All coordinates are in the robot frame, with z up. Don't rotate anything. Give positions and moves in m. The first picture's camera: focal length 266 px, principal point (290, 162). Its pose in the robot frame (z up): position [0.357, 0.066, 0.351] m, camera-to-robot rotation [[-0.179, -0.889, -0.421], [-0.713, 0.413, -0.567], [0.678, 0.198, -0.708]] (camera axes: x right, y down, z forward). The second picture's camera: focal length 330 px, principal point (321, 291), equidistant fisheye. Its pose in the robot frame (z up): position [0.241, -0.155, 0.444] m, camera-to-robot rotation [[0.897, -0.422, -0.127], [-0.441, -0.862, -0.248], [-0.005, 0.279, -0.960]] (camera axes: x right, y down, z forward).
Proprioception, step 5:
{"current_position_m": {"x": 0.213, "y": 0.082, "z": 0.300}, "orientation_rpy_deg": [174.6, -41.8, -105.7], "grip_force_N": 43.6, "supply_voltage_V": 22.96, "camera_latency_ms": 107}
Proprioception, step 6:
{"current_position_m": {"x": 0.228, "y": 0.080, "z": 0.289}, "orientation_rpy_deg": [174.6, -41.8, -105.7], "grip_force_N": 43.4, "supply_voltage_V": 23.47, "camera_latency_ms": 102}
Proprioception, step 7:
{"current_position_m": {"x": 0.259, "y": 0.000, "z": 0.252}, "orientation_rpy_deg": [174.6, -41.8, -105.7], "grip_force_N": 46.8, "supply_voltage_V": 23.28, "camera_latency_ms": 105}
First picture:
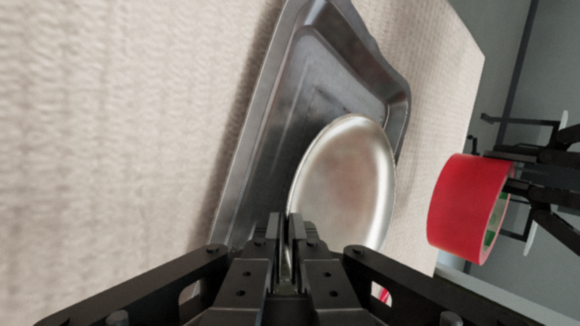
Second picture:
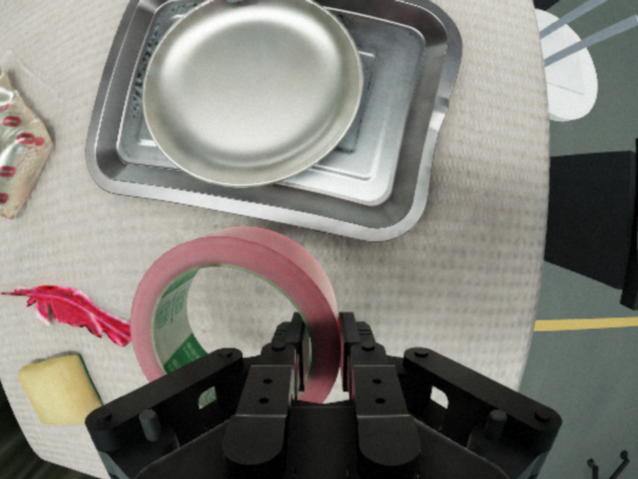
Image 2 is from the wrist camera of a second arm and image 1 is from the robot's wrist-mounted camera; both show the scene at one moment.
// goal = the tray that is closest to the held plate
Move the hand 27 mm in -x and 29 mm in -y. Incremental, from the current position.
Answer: {"x": -0.027, "y": -0.029, "z": 0.000}
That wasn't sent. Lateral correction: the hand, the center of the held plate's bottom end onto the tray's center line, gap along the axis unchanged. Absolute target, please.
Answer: {"x": 0.264, "y": 0.005, "z": 0.252}
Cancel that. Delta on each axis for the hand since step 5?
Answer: {"x": 0.046, "y": -0.082, "z": -0.048}
